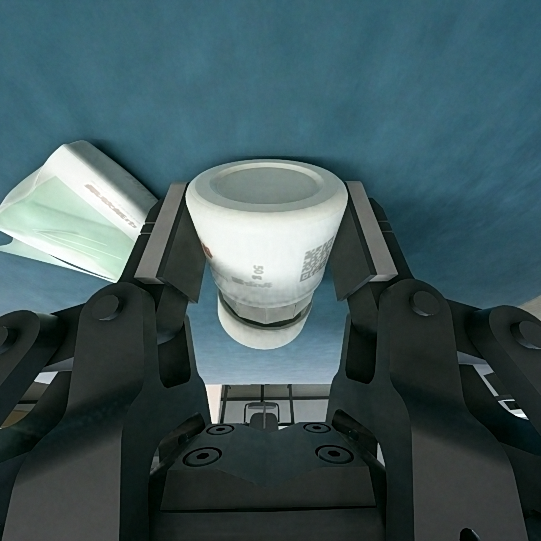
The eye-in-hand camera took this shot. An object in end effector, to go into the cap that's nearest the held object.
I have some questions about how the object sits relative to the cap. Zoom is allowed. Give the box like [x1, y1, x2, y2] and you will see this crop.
[140, 140, 380, 380]
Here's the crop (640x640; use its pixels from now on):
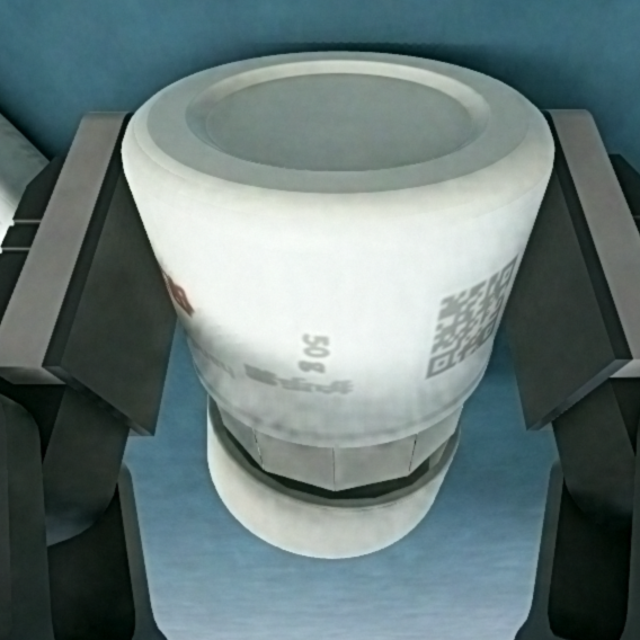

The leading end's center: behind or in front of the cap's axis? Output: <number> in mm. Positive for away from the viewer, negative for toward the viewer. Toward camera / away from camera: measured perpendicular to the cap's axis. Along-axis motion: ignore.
-2

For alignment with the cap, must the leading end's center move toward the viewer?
No

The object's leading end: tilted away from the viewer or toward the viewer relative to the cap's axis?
Away

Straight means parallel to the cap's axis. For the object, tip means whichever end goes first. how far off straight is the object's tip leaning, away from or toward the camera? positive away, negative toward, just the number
+5°

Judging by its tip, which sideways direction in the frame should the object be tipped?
Left

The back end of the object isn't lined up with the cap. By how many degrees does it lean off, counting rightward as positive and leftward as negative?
-8°
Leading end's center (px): [341, 376]
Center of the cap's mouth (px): [338, 392]
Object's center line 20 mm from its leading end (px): [340, 297]
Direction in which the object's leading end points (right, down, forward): [0.00, 0.68, 0.73]
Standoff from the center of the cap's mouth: 7 mm
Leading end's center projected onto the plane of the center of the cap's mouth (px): [336, 399]
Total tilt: 10 degrees
